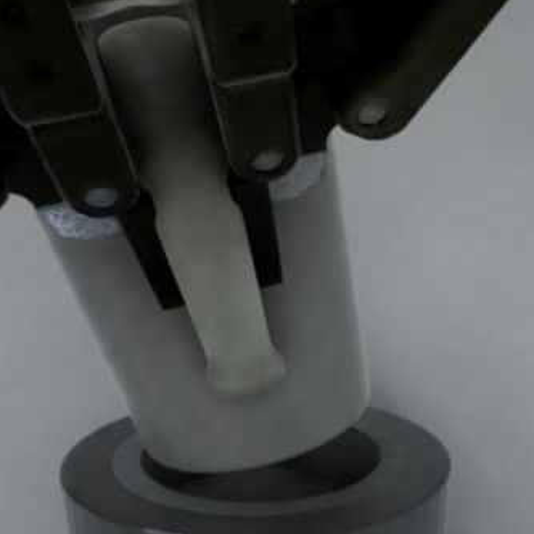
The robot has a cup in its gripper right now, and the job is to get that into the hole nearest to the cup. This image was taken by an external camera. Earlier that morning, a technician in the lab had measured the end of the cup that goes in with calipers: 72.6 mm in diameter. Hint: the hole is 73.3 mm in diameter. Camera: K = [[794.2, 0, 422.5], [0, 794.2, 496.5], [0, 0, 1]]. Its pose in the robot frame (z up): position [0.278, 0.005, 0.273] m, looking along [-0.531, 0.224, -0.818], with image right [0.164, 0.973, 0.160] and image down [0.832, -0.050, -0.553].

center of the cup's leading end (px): (259, 415)
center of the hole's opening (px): (263, 451)
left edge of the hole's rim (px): (140, 454)
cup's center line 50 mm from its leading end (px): (211, 254)
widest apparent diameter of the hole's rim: 241 px
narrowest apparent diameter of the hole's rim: 89 px
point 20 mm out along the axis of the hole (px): (261, 390)
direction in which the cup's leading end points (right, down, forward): [0.16, 0.84, 0.53]
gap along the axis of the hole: 10.9 mm
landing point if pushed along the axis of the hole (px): (260, 448)
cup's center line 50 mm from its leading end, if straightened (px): (253, 248)
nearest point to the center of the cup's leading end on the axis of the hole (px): (262, 418)
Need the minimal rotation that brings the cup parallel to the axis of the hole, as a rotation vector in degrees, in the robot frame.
[-11, -4, -7]
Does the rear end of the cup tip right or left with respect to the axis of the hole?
left
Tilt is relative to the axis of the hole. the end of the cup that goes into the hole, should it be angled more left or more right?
left
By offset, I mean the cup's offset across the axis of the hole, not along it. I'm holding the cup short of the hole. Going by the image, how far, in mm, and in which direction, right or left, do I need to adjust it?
0.9 mm, right
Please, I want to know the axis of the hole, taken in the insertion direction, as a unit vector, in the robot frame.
[0.52, 0.00, -0.85]
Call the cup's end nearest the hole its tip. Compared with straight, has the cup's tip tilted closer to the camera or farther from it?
Farther from the camera.
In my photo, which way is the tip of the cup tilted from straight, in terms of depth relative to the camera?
Away from the camera
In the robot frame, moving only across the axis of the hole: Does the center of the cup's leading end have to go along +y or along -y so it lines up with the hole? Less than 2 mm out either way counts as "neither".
neither
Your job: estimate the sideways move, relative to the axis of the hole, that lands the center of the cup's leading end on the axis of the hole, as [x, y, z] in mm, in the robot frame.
[2.6, 0.8, 1.6]
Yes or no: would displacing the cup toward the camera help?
Yes
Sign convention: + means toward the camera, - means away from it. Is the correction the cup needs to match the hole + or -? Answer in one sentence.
The correction is +.
